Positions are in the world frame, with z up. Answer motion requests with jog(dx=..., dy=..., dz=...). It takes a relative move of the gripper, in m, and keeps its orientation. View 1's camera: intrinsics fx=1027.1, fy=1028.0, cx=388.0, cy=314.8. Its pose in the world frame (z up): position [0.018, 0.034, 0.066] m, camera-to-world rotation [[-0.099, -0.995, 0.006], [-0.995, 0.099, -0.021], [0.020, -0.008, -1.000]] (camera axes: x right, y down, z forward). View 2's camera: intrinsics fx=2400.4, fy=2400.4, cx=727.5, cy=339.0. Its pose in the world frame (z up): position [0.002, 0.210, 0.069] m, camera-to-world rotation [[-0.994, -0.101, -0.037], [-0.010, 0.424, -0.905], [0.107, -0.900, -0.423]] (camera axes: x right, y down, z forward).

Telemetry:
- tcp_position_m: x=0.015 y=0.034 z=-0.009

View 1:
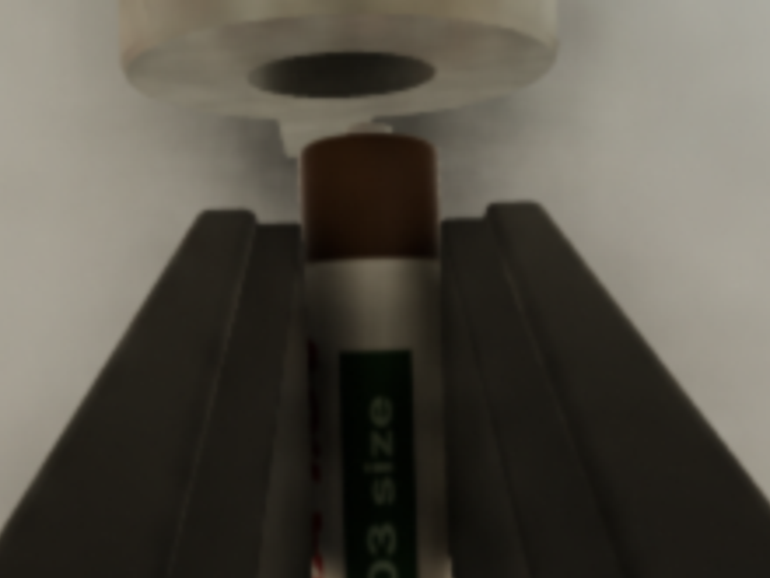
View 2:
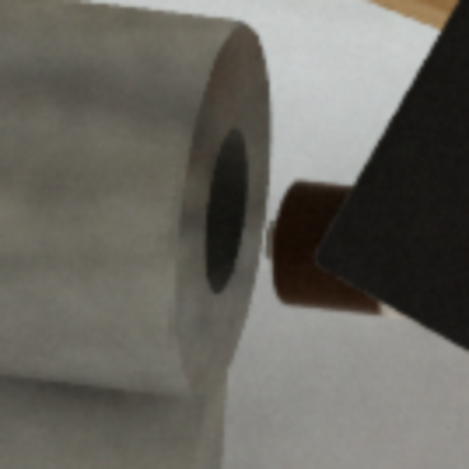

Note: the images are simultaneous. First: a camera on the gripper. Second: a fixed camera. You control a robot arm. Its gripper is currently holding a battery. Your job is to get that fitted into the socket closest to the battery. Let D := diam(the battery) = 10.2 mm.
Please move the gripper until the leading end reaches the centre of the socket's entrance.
jog(dx=0.003, dy=0.002, dz=0.003)

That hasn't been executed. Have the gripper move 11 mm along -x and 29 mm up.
jog(dx=-0.011, dy=0.000, dz=0.029)
